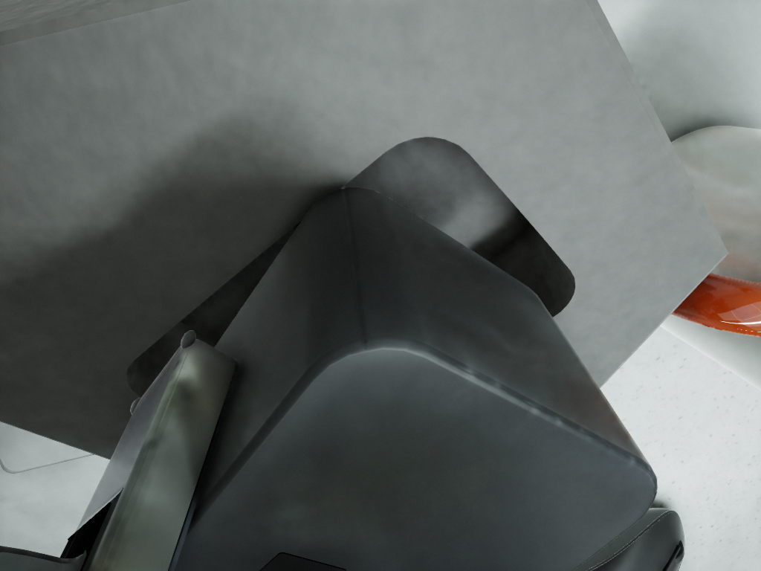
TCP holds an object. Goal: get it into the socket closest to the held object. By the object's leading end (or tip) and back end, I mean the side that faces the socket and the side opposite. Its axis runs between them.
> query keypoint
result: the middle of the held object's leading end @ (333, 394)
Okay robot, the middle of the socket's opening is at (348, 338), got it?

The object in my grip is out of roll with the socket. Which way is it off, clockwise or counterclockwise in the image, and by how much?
Counterclockwise, by 12°.

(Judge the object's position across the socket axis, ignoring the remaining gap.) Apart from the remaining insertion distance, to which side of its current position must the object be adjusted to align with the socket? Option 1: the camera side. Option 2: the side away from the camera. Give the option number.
1

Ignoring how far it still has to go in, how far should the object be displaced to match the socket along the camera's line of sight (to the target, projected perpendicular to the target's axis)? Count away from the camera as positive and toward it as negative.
-5.7 mm

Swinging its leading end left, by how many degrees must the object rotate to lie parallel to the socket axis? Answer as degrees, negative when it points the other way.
0

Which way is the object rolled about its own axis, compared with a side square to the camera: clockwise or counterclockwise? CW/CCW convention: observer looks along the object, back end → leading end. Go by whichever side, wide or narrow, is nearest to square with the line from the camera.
clockwise

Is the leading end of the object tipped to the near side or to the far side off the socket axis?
far side

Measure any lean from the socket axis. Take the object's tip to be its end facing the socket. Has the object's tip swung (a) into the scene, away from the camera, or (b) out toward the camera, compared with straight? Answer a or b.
a

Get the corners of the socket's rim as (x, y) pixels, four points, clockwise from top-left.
(105, 382), (434, 110), (591, 294), (300, 467)

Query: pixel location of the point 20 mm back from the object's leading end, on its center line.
(338, 480)

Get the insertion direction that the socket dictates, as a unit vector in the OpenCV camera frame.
[-0.13, -0.68, 0.73]

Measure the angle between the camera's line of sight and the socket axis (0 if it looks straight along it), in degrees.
48

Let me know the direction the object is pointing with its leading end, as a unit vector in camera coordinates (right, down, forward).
[-0.11, -0.51, 0.85]

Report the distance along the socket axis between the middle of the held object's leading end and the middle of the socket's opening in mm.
8.5 mm

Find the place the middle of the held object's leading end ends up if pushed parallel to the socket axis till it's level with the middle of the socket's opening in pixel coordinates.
(330, 359)

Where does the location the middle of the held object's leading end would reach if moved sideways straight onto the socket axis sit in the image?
(352, 373)
